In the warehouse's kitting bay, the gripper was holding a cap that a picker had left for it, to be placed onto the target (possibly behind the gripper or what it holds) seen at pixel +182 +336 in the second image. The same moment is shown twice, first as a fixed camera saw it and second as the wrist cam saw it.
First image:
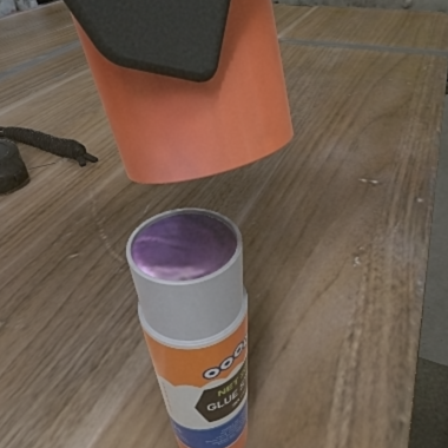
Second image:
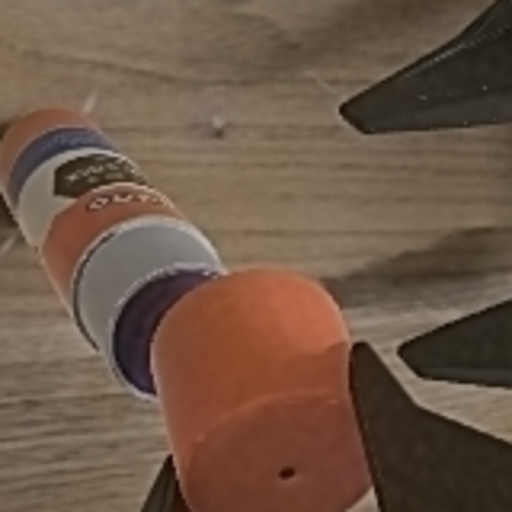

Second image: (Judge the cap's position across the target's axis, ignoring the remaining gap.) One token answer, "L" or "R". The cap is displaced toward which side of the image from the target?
R
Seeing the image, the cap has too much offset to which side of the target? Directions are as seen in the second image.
The right
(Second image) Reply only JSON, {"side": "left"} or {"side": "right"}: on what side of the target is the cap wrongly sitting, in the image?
{"side": "right"}
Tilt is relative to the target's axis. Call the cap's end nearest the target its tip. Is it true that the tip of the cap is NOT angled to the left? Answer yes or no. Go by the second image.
yes
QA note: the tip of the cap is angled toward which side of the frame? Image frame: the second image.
Right
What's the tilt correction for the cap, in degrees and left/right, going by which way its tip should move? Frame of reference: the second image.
8° left
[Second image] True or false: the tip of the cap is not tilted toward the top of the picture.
False
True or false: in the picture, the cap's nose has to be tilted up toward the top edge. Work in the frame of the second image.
False
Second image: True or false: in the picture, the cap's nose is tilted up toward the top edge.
True
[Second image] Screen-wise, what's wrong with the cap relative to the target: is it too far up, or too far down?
It's too far up on the screen.
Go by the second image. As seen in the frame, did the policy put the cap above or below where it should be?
Above
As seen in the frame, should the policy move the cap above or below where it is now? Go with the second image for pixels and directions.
Below
